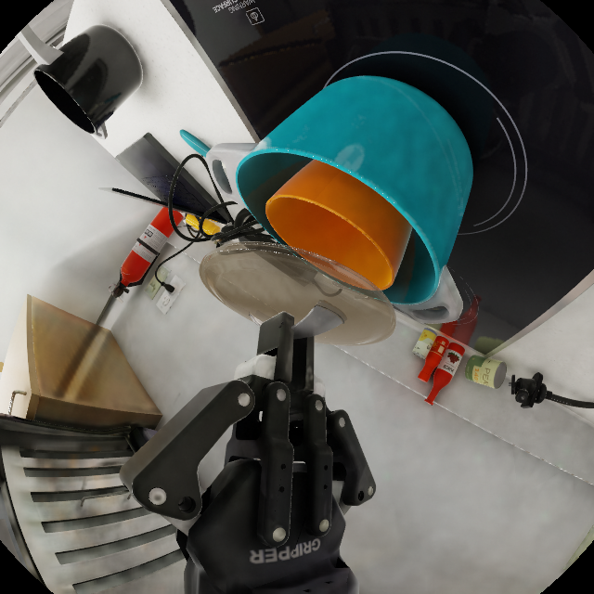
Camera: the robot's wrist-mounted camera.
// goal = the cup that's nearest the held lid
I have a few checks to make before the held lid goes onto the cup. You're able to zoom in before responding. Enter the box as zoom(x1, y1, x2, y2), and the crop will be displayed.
zoom(180, 90, 500, 410)
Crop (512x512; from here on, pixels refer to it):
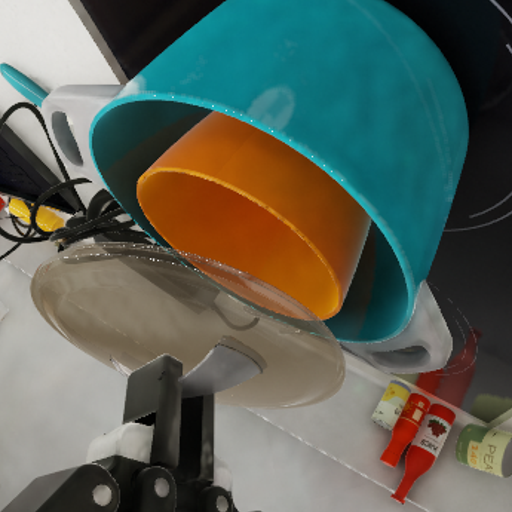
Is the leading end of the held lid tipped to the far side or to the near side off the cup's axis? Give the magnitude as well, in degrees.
15° to the far side
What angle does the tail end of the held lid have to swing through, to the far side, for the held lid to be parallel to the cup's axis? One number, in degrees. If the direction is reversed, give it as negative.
+15
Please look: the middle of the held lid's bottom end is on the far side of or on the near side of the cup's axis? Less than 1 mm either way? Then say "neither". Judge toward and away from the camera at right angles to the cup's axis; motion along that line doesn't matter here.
Far side
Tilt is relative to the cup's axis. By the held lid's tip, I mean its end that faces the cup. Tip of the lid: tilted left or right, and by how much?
Left by 14°
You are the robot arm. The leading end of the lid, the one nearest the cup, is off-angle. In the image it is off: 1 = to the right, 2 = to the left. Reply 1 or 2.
2
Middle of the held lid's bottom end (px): (184, 340)
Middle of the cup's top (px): (233, 253)
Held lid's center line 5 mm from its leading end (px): (180, 352)
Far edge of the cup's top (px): (215, 281)
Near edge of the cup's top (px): (263, 205)
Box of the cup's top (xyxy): [135, 168, 342, 321]
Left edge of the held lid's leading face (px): (39, 286)
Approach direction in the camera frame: [0.54, -0.83, 0.15]
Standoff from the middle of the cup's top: 30.4 mm
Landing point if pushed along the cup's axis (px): (229, 271)
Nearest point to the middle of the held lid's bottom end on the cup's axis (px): (182, 330)
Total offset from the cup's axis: 18.0 mm
